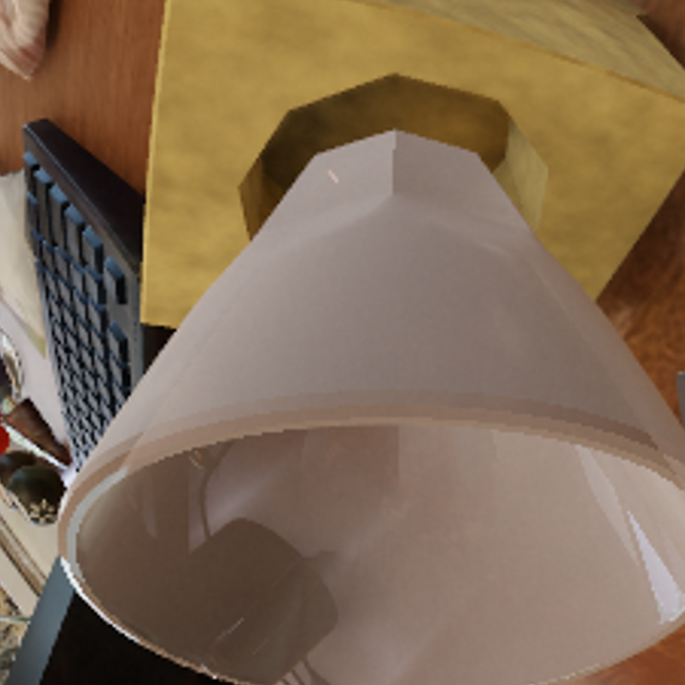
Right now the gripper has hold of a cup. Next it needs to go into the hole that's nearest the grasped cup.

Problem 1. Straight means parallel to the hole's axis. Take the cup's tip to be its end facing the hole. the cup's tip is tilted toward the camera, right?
no
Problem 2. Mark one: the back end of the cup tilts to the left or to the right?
left
